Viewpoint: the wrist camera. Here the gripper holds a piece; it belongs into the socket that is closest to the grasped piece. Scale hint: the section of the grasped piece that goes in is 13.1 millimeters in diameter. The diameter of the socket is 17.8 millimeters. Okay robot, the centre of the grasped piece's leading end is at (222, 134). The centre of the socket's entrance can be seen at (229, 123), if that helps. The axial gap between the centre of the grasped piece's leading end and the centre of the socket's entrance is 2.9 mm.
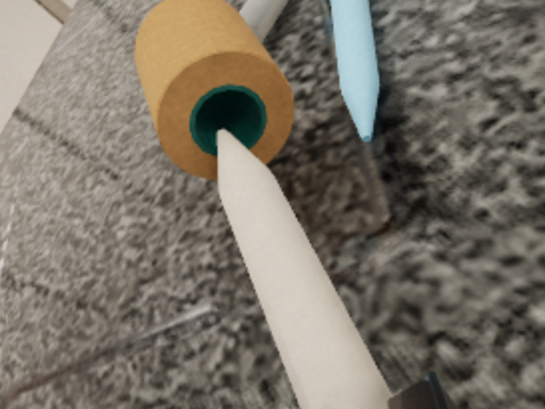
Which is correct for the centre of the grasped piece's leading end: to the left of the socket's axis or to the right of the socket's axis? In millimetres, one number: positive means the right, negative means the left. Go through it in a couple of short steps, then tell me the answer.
Leading end at (222, 134), socket at (229, 123)
Gap along the axis ≈ 2.9 mm
Pushed straight in, it lands at (219, 127)
Its miss has a component of 10.5 px to the left
Scale that way ≈ 3.83 px/mm
Offset = 10.5 / 3.83 = 2.7 mm
=> -2.7
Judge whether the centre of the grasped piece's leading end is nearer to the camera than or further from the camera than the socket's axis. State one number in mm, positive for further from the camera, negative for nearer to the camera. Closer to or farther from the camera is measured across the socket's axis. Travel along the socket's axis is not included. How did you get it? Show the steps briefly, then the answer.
Leading end at (222, 134), socket at (229, 123)
Gap along the axis ≈ 2.9 mm
Pushed straight in, it lands at (219, 127)
Its miss has a component of 0.3 px further from the camera
Scale that way ≈ 3.4 px/mm
Offset = 0.3 / 3.4 = 0.1 mm
=> 0.1
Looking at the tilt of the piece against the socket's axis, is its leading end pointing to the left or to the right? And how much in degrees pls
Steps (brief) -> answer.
Leading end at (222, 134)
50 mm back along its center line: (288, 278)
If it were straight, that would be at (289, 276)
The difference has a component of 1.3 px to the left
At about 5.19 px/mm, that's 1.3 / 5.19 = 0.3 mm
Its rear end leans asin(0.3 / 50) = 0° that way
=> 0 degrees
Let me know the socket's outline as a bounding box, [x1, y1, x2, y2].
[194, 89, 262, 153]
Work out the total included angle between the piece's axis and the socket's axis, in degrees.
1 degree
